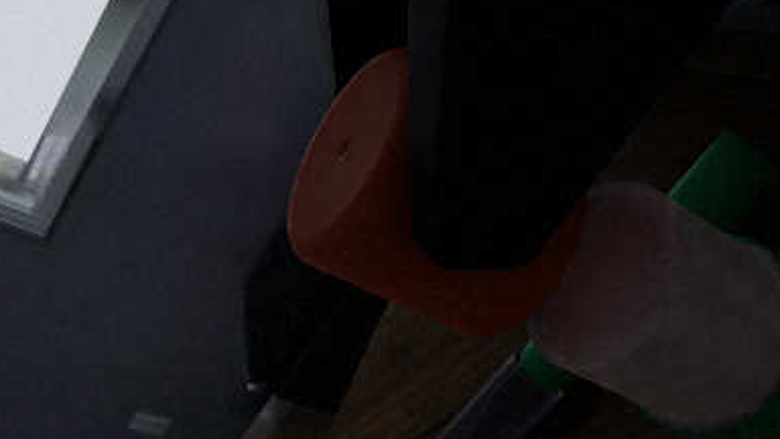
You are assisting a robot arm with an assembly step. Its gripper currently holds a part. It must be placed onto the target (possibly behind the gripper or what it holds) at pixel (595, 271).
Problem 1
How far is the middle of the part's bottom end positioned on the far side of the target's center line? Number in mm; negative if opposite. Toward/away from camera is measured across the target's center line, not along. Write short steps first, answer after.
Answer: Leading end at (506, 232), target at (595, 271)
Gap along the axis ≈ 7.9 mm
Pushed straight on, it lands at (553, 258)
Its miss has a component of 42.7 px farther from the camera
Scale that way ≈ 5.74 px/mm
Offset = 42.7 / 5.74 = 7.4 mm
So: 7.4
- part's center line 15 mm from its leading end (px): (405, 180)
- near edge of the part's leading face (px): (570, 268)
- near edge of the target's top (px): (668, 310)
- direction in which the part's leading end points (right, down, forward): [0.82, 0.43, 0.39]
